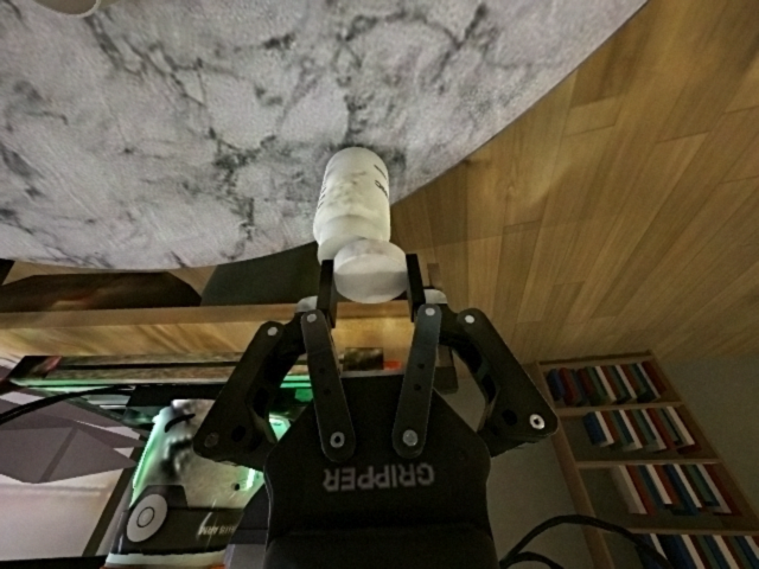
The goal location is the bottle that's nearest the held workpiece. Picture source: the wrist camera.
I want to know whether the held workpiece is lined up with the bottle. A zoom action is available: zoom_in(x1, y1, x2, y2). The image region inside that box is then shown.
zoom_in(290, 150, 450, 310)
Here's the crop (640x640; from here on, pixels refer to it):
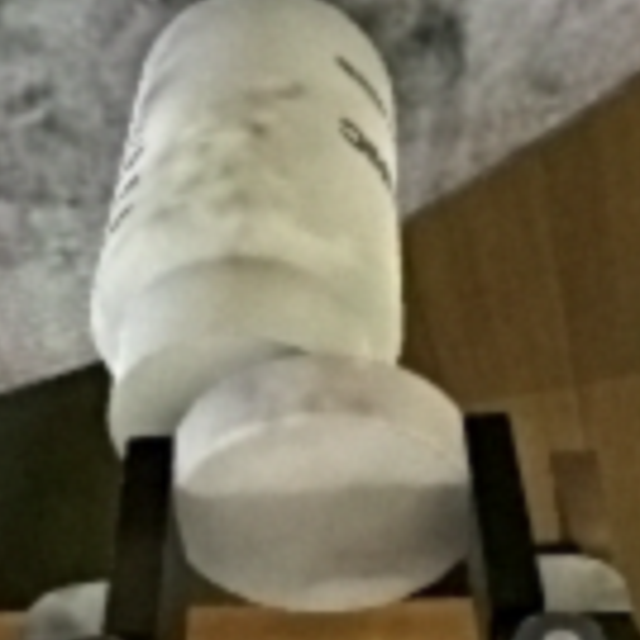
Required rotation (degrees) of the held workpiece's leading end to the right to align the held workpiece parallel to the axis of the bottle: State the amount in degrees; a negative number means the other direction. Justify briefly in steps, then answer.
Leading end at x=324, y=463
10 mm back along its center line: x=324, y=512
If it were straight, that would be at x=323, y=512
The difference has a component of 1.6 px to the right
At about 6.6 px/mm, that's 1.6 / 6.6 = 0.2 mm
Its rear end leans asin(0.2 / 10) = 1° that way, so its leading end points to the left
Answer: 1
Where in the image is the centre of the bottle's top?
x=240, y=432
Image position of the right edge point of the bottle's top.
x=371, y=440
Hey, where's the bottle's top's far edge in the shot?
x=239, y=515
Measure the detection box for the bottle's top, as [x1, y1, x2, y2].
[108, 334, 369, 513]
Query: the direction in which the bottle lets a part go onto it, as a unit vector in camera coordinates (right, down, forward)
[0.00, -0.79, 0.62]
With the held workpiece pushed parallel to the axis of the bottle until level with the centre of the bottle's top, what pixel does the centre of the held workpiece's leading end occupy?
x=324, y=450
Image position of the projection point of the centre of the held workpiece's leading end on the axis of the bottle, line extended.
x=239, y=446
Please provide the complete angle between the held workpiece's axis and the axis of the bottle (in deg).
1°
